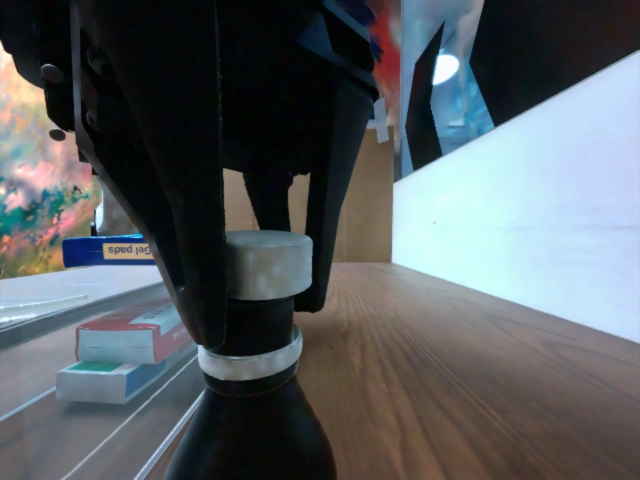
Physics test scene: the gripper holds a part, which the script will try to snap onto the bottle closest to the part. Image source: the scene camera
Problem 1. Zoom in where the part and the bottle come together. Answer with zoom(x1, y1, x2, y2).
zoom(190, 190, 400, 400)
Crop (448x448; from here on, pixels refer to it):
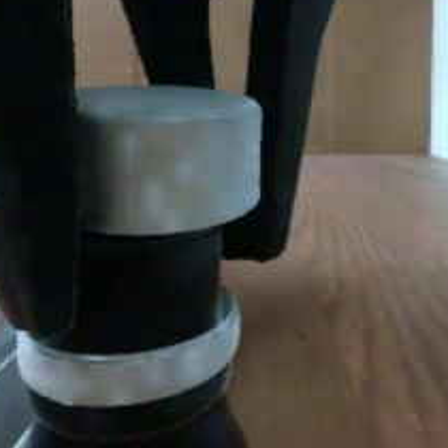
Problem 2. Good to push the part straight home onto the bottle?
No. Tilt the part's back end 8.0° away from the camera, pivoting on its leading end. Shift the part 2.7 mm left. Then slide it straight on.
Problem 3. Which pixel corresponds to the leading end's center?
(153, 192)
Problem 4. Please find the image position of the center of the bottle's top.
(133, 224)
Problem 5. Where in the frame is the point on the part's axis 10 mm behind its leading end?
(153, 124)
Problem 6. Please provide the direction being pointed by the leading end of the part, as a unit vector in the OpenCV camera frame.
[-0.05, 0.99, 0.16]
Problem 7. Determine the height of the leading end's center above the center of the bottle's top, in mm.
4.4 mm
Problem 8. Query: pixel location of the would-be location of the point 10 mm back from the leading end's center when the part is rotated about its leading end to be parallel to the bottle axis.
(153, 123)
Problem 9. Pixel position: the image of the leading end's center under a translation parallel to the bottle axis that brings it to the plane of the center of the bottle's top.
(153, 223)
